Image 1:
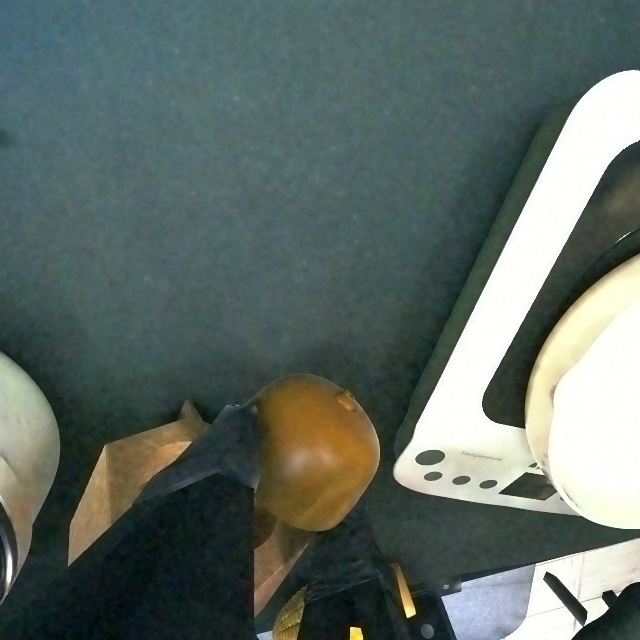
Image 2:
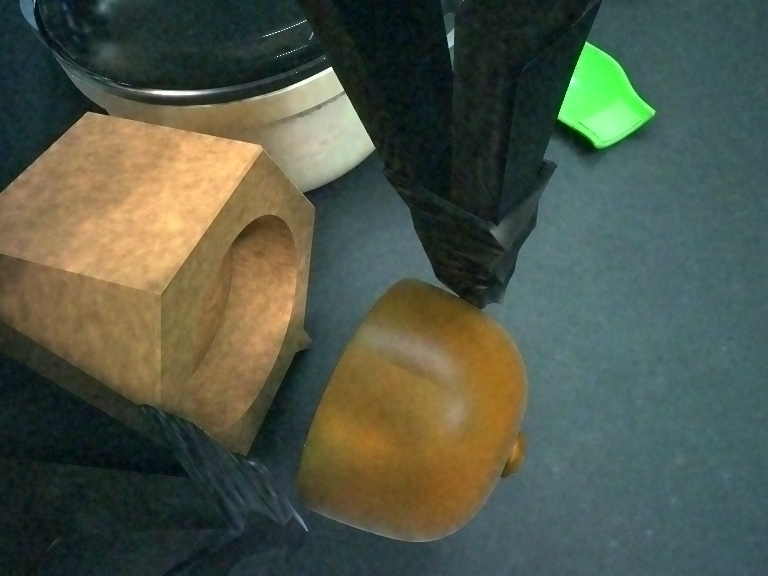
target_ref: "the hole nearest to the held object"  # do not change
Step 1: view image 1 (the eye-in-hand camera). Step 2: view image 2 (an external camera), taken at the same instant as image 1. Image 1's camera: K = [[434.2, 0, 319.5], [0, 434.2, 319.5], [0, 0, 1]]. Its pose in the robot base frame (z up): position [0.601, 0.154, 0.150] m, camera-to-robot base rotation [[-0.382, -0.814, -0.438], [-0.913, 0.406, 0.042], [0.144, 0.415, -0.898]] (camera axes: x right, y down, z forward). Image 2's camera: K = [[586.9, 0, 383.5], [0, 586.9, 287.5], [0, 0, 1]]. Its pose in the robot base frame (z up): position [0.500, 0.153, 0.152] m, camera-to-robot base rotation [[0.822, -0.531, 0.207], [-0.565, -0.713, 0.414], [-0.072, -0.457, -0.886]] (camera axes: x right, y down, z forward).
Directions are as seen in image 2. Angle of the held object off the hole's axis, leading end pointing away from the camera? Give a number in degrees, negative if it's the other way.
6
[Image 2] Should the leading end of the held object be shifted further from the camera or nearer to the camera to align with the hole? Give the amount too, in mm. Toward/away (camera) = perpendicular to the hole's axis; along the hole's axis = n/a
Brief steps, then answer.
Image 2: leading end at [362, 387], hole at [251, 323]
Image 1: leading end at [286, 466], hole at [212, 491]
Let g be the gap along the axis, d the offset away from image 2's camera, and s the offset downward in image 2
s ≈ 6.8 mm
In image 2 it looks 22.6 mm out along the axis: 0.92 g + 0.39 d - 0.01 s = 22.6
In image 1 it looks 15.9 mm across the axis (right is positive): -0.58 d + 0.82 s = 15.9
Solving: g = 32.2 mm, d = -17.8 mm
Answer: 17.8 mm further
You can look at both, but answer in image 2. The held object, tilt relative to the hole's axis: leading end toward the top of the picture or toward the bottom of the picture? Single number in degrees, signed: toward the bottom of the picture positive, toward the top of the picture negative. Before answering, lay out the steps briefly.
Leading end at [362, 387]
30 mm back along its center line: [514, 462]
If it were straight, that would be at [523, 431]
The difference has a component of 30.7 px toward the bottom of the picture
At about 5.88 px/mm, that's 30.7 / 5.88 = 5.2 mm
Its tail end leans asin(5.2 / 30) = 10° that way, so its leading end points toward the top of the picture
Answer: -10
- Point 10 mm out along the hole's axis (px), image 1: [223, 471]
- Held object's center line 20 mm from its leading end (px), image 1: [327, 423]
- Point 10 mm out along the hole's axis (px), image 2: [292, 334]
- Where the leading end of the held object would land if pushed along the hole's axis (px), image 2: [207, 345]
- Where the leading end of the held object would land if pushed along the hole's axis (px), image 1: [242, 536]
